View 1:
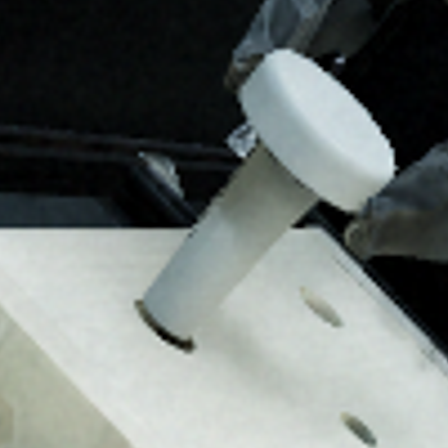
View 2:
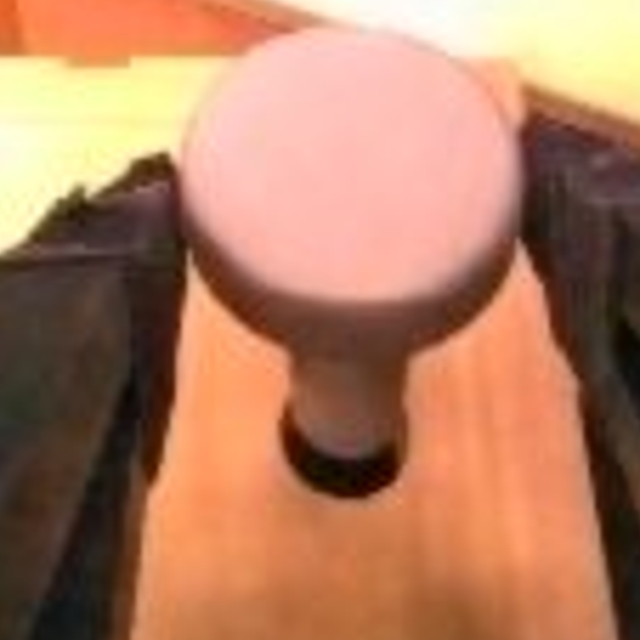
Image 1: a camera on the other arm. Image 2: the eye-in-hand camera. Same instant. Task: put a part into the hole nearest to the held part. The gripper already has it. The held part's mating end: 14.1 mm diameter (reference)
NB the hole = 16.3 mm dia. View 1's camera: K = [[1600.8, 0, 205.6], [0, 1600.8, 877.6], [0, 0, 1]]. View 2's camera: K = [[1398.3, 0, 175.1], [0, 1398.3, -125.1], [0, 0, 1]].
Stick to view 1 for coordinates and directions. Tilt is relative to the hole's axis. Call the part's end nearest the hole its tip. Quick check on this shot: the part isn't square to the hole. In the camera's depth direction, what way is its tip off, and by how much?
Away from the camera, 4°
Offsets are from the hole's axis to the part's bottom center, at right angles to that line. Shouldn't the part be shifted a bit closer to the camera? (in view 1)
No
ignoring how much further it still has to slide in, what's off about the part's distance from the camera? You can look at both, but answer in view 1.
it's too close
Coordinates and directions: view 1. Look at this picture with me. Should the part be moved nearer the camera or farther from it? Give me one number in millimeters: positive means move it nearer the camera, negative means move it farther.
-2 mm
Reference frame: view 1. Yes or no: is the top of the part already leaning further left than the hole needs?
no
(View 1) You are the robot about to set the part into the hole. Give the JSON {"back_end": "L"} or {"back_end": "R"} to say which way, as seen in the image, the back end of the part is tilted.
{"back_end": "R"}
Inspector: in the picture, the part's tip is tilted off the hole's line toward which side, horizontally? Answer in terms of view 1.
Left
